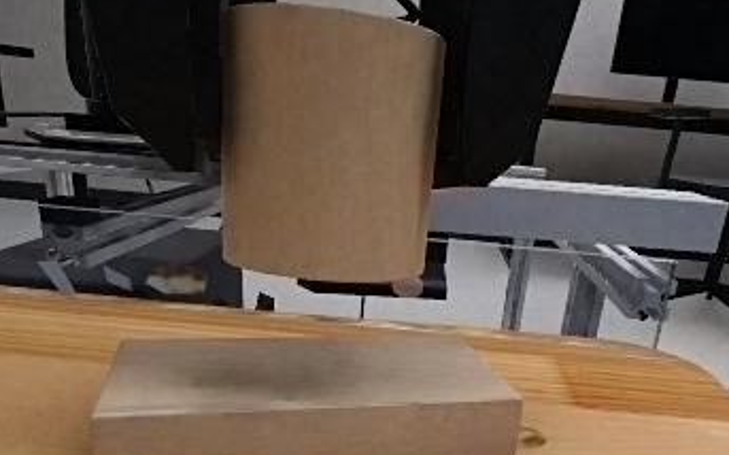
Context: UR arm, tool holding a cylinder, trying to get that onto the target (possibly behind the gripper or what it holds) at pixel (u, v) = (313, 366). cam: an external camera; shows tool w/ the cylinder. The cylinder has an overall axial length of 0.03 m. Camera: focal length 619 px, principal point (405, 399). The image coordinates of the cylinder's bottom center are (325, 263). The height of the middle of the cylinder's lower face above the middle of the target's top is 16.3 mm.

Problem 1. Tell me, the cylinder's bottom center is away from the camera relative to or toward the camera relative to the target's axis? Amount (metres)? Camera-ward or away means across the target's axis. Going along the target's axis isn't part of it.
Away, 0.0005 m
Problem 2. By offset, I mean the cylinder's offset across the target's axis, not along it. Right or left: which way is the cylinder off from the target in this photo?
It's off to the right.
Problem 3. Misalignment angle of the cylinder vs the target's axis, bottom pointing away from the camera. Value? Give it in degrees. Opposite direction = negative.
-4
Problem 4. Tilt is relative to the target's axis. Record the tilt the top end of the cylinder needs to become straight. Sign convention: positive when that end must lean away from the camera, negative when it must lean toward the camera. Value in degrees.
-4°
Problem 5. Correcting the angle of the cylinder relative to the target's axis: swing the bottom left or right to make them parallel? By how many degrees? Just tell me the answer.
Right, 1 degree
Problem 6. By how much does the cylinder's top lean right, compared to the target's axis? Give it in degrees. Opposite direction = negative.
1
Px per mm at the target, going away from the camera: 2.4
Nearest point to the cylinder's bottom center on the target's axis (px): (315, 263)
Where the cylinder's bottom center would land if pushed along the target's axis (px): (322, 365)
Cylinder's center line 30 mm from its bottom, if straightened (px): (331, 30)
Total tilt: 4 degrees
